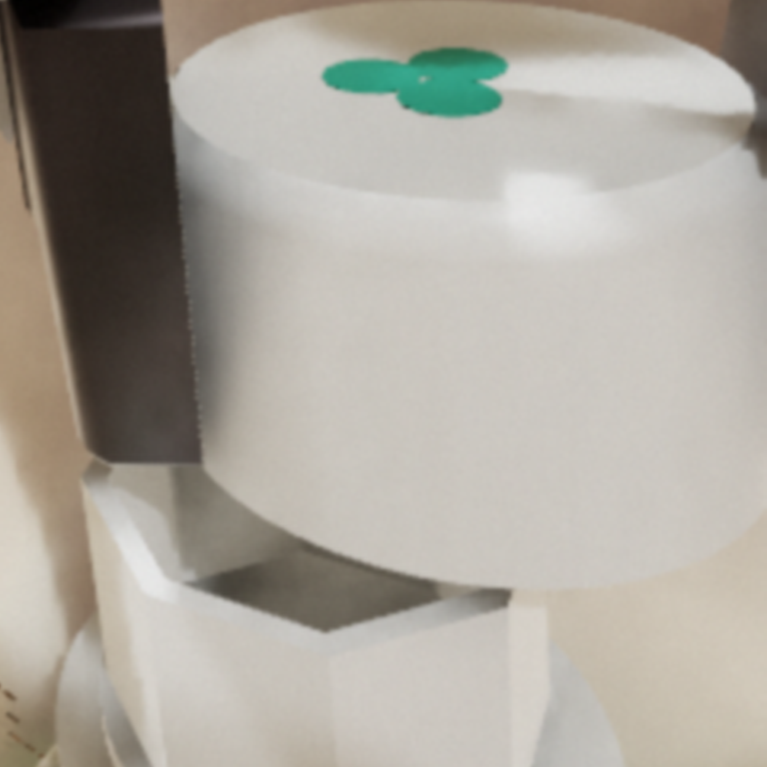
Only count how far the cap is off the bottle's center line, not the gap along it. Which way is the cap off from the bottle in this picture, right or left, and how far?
Right, 7.8 mm
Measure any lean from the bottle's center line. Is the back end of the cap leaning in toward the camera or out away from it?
away
